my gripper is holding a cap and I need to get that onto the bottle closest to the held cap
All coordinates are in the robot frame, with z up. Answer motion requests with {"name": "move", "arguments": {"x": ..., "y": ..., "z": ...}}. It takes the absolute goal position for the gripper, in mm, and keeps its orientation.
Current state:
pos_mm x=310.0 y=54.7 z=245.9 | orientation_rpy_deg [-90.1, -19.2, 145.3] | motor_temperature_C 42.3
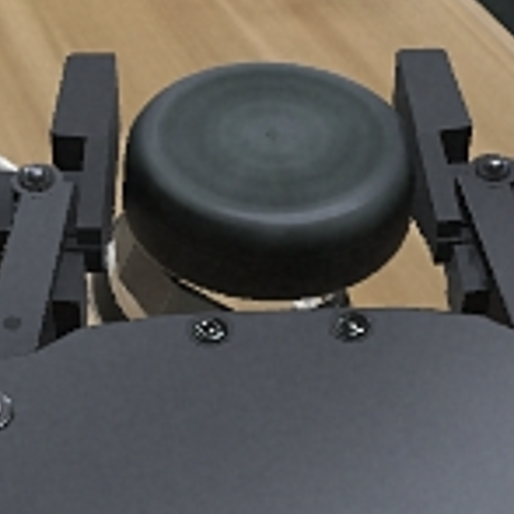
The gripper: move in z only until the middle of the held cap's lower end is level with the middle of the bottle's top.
{"name": "move", "arguments": {"x": 310.0, "y": 54.7, "z": 237.2}}
